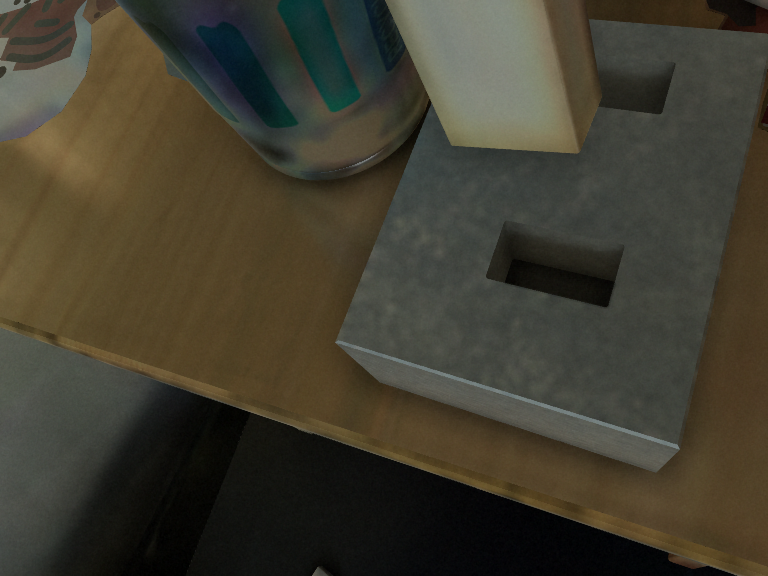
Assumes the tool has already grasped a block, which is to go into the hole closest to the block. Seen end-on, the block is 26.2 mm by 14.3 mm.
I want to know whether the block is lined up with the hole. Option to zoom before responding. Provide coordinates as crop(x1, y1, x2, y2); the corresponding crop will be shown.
crop(338, 0, 768, 430)
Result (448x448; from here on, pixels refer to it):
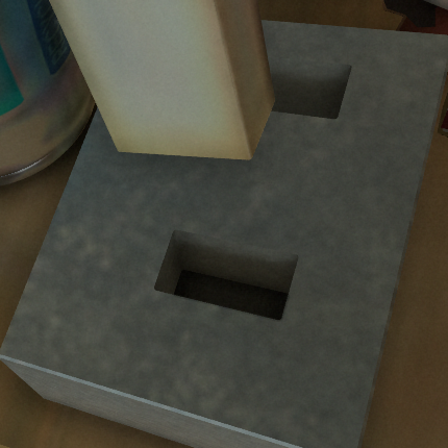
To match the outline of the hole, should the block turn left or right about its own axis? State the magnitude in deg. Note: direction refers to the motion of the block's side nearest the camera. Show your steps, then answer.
Across its bottom, its midline runs from [130, 125] to [264, 130]
Matched to the hole, that would run from [130, 126] to [265, 128]
So it's rolled about 2° left
So: 2 deg right
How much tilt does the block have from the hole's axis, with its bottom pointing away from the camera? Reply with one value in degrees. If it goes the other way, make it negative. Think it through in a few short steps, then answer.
If it were straight, the block would be seen about 36° from end-on
It's seen about 47° from end-on
Its tail end leans 47 - 36 = 11° away from the camera, so its bottom points toward the camera
So: -11
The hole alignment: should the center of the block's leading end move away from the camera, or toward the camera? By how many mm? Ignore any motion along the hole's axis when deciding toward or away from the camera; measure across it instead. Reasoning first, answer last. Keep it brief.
Bottom at [193, 127], hole at [224, 272]
Gap along the axis ≈ 29.8 mm
Pushed straight in, it lands at [202, 207]
Its miss has a component of 66.7 px away from the camera
Scale that way ≈ 4.06 px/mm
Offset = 66.7 / 4.06 = 16.4 mm
So: 16.4 mm toward
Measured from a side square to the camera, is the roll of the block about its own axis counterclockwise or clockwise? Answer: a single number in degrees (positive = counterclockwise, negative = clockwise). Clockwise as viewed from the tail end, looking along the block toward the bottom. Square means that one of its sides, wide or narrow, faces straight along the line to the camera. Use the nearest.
-32
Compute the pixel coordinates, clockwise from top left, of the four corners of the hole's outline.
[173, 229], [299, 254], [280, 320], [153, 289]
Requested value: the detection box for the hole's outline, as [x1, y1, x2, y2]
[153, 229, 299, 320]
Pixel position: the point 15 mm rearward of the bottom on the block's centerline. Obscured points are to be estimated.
[173, 63]
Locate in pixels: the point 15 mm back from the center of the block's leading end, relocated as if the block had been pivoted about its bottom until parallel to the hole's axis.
[187, 72]
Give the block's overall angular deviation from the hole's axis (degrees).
13
